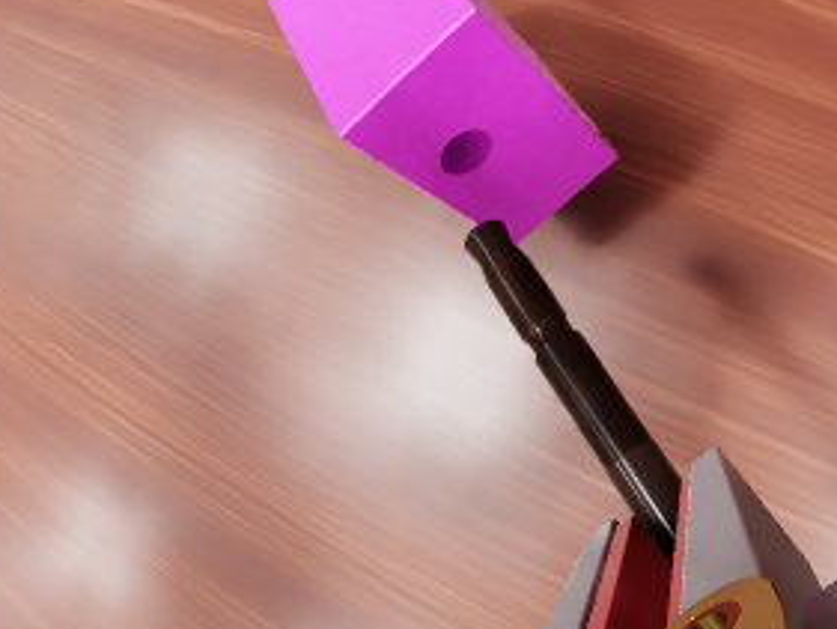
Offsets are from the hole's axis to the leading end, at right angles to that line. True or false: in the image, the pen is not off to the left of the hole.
False

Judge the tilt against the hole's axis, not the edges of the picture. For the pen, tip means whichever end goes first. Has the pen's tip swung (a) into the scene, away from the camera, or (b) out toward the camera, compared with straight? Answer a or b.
b

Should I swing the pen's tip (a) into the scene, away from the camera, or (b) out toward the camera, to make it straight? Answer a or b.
a
